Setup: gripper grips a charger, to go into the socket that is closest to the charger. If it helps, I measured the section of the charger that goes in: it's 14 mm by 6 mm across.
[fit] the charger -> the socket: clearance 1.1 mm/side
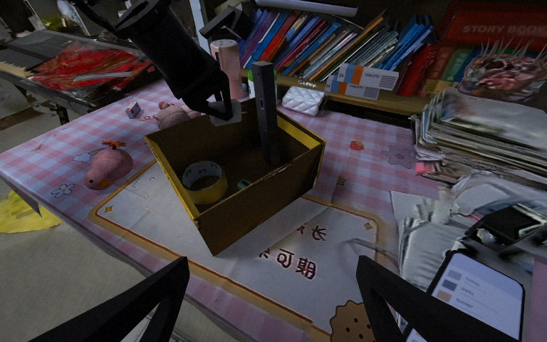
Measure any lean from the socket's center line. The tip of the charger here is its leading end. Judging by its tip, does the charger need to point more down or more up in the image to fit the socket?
up
